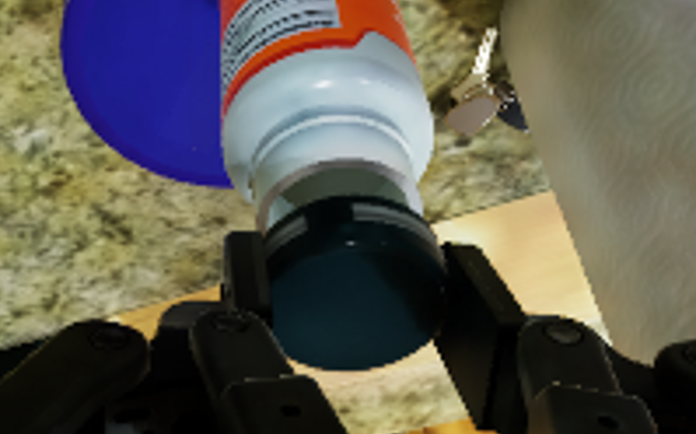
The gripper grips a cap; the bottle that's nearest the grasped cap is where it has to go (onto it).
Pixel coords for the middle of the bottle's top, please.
(338, 220)
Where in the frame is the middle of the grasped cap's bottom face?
(346, 264)
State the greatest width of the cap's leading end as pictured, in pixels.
188 px
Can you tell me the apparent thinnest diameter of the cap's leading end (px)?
132 px
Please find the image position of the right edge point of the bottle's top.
(423, 208)
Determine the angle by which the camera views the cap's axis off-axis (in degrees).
45°
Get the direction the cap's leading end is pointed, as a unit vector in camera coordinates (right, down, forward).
[0.01, -0.66, 0.75]
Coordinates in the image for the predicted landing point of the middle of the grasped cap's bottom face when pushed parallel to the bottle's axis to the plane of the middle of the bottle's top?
(339, 222)
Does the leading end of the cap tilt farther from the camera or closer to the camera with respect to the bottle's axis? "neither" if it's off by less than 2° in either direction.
Farther
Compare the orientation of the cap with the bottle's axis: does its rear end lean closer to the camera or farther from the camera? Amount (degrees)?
Closer, 4°
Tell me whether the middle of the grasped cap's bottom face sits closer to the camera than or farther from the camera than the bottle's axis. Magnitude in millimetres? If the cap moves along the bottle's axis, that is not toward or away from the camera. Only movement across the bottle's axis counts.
Farther, 0.6 mm
